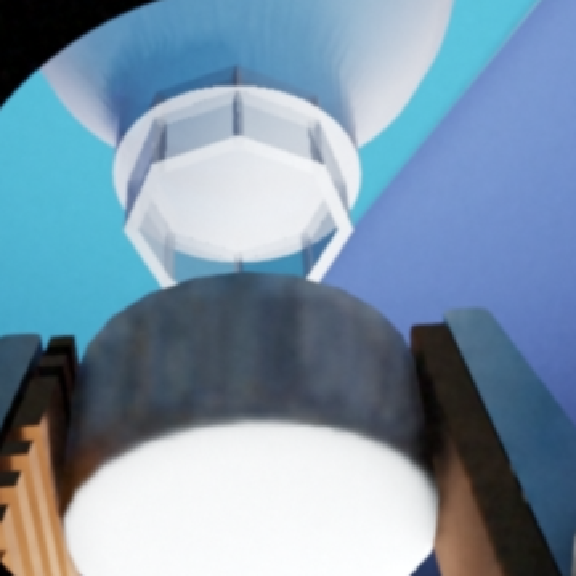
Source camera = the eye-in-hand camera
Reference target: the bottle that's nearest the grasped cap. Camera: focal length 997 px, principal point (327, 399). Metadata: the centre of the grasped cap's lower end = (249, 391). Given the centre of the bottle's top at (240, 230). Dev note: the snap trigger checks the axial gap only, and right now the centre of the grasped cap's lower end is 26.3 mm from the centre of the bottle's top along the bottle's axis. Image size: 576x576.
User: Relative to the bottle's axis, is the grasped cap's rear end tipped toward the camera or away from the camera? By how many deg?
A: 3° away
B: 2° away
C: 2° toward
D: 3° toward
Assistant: D
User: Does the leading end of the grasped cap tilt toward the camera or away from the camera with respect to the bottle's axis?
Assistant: Away
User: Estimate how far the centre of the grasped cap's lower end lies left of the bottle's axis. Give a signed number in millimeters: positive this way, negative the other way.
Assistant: -0.5
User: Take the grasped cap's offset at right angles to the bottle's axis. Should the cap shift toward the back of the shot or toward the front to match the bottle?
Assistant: Toward the back
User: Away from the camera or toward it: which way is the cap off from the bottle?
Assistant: toward
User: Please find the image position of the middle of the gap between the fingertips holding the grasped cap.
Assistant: (250, 403)
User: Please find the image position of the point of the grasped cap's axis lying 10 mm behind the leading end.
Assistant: (251, 482)
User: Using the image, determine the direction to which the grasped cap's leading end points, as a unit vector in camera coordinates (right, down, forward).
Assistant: [-0.08, -0.75, 0.65]
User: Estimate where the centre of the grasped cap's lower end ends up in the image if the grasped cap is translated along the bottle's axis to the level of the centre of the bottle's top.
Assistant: (243, 193)
